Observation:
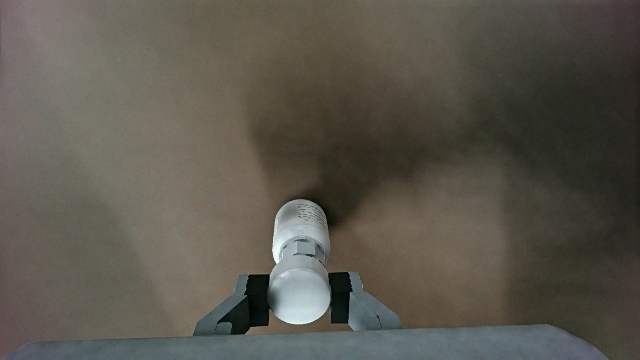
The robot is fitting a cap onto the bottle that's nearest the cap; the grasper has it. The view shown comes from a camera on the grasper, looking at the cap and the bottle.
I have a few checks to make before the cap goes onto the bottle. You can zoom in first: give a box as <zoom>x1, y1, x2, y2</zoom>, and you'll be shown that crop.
<zoom>230, 210, 330, 310</zoom>
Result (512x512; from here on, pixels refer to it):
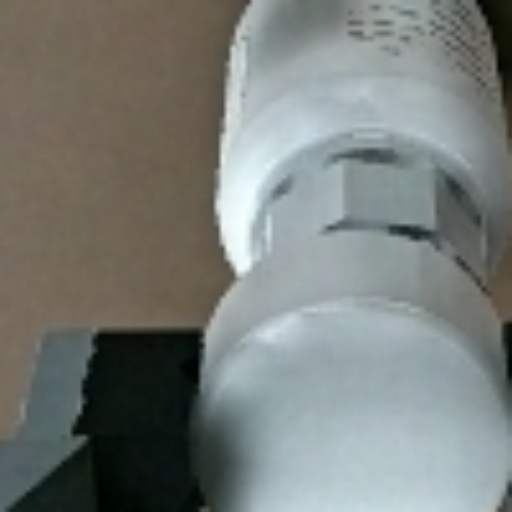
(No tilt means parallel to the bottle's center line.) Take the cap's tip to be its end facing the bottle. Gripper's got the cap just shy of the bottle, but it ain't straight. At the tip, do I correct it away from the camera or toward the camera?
Toward
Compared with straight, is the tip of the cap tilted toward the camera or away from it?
The tip is tilted 7° away from the camera.
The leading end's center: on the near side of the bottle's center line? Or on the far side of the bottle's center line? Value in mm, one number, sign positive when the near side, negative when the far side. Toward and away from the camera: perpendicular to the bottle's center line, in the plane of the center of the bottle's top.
2.0
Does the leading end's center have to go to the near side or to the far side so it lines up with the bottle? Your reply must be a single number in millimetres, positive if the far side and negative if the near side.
2.0
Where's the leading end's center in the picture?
(354, 365)
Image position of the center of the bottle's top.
(370, 315)
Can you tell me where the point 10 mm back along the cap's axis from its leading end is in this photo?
(354, 425)
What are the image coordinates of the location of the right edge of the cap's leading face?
(507, 360)
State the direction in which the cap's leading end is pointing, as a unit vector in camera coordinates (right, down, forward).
[-0.05, -0.29, 0.96]
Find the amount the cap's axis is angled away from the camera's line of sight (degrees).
32 degrees
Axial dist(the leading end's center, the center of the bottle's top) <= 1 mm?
no
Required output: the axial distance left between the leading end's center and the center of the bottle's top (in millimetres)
10.3 mm
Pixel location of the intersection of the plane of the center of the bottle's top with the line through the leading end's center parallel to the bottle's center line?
(353, 299)
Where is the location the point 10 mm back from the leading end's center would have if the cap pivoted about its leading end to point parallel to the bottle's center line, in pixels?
(355, 436)
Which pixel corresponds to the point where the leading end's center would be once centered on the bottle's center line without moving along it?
(372, 381)
